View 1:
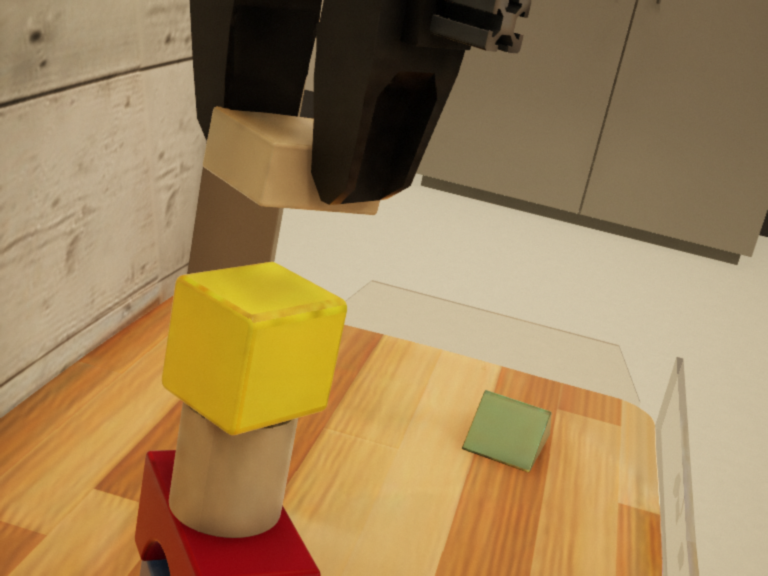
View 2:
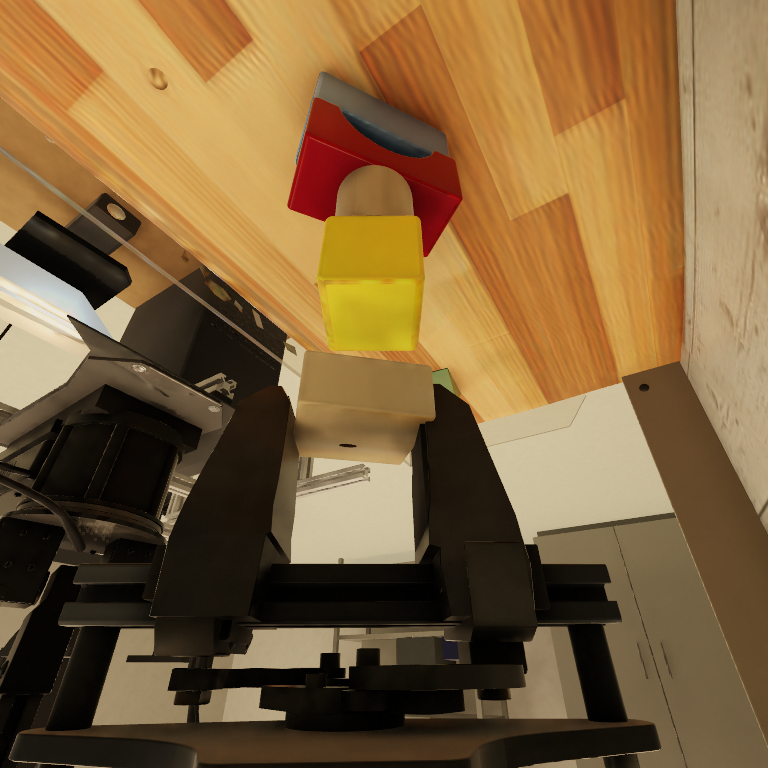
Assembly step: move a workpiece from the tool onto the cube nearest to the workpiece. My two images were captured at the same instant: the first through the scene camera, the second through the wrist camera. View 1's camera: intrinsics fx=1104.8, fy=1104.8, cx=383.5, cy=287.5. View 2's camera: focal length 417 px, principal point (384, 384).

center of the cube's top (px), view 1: (264, 285)
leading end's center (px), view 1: (288, 191)
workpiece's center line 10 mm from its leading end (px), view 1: (297, 147)
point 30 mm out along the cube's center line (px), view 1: (286, 161)
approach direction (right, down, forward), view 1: [-0.20, 0.92, 0.34]
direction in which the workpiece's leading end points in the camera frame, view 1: [-0.23, 0.93, 0.28]
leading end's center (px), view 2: (359, 388)
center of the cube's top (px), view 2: (371, 321)
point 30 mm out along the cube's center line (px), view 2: (369, 409)
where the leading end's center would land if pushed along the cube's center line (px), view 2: (362, 320)
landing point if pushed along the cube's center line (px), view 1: (270, 290)

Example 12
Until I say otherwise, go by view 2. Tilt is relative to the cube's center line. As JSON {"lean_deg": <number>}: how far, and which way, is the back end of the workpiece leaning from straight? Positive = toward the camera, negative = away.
{"lean_deg": -4}

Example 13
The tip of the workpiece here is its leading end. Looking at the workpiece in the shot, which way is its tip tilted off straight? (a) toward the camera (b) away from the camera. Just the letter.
a

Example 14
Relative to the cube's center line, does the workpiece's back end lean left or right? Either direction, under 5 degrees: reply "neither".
neither

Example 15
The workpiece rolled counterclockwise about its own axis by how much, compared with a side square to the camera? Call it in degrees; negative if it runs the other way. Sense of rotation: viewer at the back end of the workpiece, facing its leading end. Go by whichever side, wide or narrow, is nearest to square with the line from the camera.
-9

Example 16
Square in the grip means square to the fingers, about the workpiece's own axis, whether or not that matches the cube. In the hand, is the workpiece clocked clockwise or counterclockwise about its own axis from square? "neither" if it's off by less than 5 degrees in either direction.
clockwise

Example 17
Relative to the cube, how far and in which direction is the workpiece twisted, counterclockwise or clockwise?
It's twisted 13° clockwise.
